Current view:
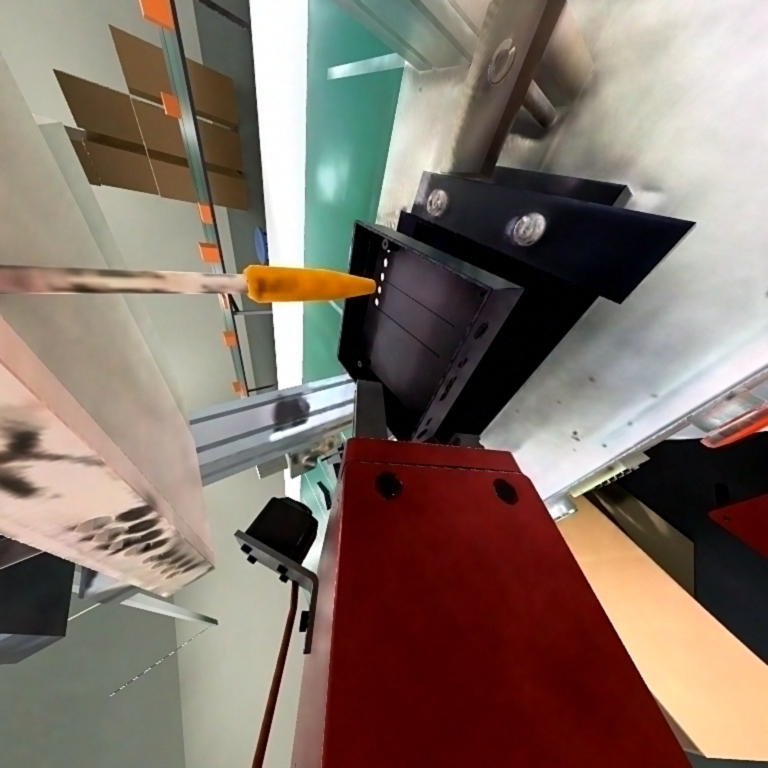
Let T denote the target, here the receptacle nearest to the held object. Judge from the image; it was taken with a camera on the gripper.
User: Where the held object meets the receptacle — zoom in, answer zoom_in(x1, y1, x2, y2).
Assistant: zoom_in(280, 130, 680, 530)
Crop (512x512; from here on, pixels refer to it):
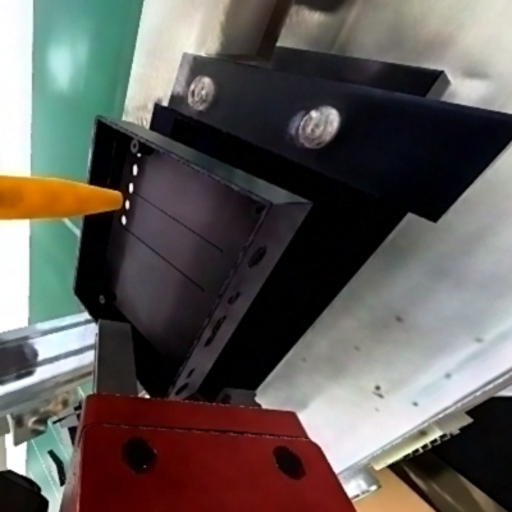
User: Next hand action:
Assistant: Shift the held object 1.2 mm up in the image and 6.6 mm towards the camera. Then slide it straight in.
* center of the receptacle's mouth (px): (204, 253)
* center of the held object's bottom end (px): (164, 261)
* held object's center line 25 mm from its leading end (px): (129, 267)
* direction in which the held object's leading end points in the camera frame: [0.78, -0.24, 0.58]
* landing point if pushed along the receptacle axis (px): (195, 256)
